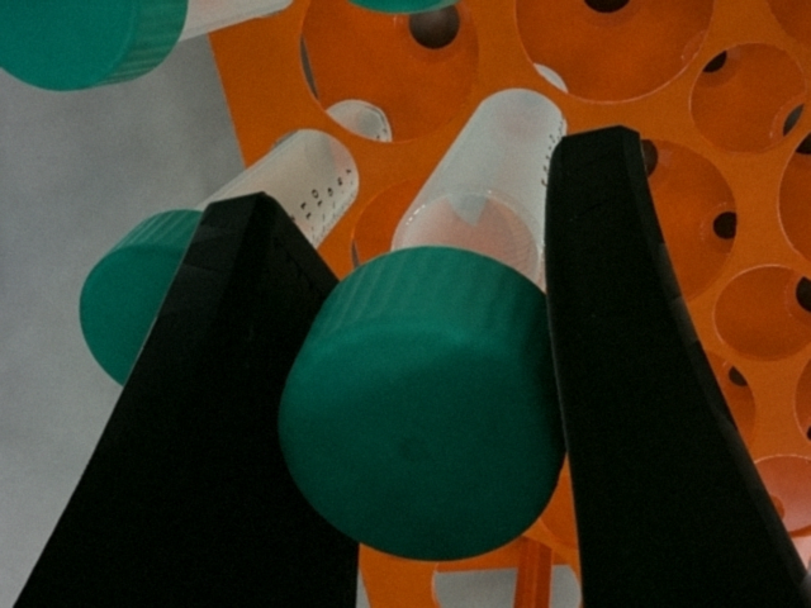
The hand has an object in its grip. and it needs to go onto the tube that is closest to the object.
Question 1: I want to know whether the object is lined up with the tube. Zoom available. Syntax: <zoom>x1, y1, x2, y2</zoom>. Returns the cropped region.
<zoom>200, 110, 660, 570</zoom>
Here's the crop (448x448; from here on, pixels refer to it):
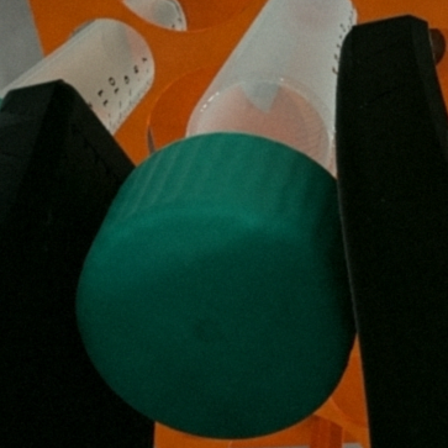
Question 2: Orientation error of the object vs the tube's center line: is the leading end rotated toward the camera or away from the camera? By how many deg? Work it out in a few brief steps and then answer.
If it were straight, the object would be seen about 28° from end-on
It's seen about 31° from end-on
Its tail end leans 31 - 28 = 3° away from the camera, so its leading end points toward the camera
=> toward, 3°
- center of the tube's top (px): (261, 148)
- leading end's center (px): (235, 253)
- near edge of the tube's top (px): (286, 76)
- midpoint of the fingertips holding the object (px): (227, 107)
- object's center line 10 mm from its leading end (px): (211, 322)
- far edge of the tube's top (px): (238, 215)
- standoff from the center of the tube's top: 24.2 mm
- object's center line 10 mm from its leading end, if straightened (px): (214, 316)
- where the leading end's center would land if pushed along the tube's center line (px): (269, 151)
